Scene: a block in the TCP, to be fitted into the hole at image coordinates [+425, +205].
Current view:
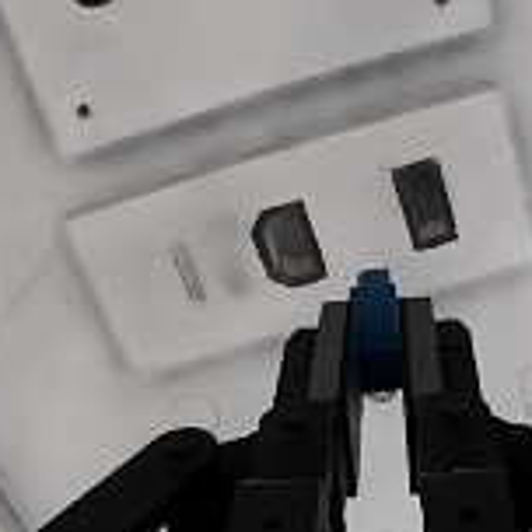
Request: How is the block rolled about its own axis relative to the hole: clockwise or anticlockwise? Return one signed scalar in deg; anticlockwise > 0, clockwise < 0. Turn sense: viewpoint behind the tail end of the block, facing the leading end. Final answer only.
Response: -6
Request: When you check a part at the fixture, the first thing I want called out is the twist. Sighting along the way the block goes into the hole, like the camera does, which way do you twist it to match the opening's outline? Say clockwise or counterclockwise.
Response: counterclockwise
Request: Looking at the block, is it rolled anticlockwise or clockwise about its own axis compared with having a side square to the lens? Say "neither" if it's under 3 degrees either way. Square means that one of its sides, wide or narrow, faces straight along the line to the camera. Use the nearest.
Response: Anticlockwise
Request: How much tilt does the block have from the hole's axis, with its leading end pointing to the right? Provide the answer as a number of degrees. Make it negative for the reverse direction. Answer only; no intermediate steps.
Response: 5
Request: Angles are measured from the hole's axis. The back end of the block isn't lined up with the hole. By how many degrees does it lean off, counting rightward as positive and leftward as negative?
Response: -5°
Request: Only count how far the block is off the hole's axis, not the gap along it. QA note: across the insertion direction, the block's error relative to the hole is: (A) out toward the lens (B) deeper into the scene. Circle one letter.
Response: B
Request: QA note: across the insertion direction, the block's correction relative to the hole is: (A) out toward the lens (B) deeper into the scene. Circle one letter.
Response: A
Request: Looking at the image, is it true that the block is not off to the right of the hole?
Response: Yes
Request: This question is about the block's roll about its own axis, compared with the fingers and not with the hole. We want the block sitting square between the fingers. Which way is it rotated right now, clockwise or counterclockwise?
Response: Right now it's rotated counterclockwise, by 6°.
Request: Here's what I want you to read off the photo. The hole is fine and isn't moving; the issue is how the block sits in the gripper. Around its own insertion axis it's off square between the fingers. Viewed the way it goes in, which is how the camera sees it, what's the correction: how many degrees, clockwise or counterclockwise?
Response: 6 degrees clockwise
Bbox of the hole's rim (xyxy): [403, 169, 446, 241]
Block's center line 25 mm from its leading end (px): (379,370)
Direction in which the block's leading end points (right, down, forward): [-0.06, -0.55, 0.83]
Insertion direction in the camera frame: [-0.14, -0.53, 0.83]
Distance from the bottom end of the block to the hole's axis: 15.3 mm
